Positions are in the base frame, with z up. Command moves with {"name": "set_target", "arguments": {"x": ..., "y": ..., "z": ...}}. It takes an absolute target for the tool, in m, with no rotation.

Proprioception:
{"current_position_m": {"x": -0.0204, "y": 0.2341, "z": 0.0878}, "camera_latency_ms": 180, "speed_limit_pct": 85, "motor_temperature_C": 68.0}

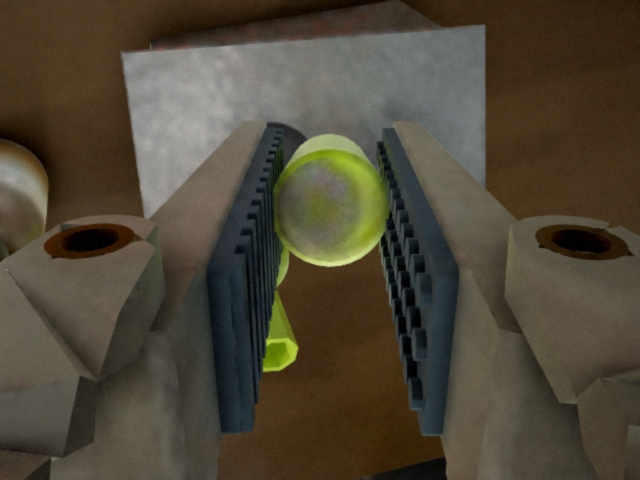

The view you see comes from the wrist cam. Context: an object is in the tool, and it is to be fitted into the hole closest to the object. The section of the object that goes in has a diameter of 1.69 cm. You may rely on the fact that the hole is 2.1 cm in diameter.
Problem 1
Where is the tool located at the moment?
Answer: {"x": -0.0204, "y": 0.2341, "z": 0.0878}
